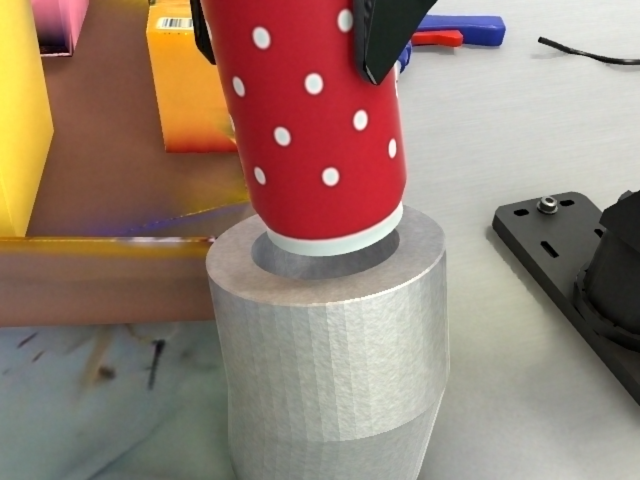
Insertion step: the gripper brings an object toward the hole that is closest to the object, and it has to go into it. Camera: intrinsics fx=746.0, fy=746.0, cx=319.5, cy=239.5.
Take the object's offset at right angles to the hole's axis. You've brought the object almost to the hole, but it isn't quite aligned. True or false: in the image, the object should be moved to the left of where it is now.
True
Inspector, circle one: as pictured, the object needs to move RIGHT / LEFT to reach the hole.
Left
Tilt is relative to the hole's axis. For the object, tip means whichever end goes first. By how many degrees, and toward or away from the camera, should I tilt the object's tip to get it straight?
7 degrees, toward the camera.
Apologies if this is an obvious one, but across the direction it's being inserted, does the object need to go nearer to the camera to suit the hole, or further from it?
further
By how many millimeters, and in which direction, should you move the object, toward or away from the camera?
7.4 mm away from the camera
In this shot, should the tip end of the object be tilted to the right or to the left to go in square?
It should be tilted to the left.
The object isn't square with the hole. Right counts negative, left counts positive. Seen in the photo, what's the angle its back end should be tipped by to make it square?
-4°
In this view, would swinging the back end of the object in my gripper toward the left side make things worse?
Yes
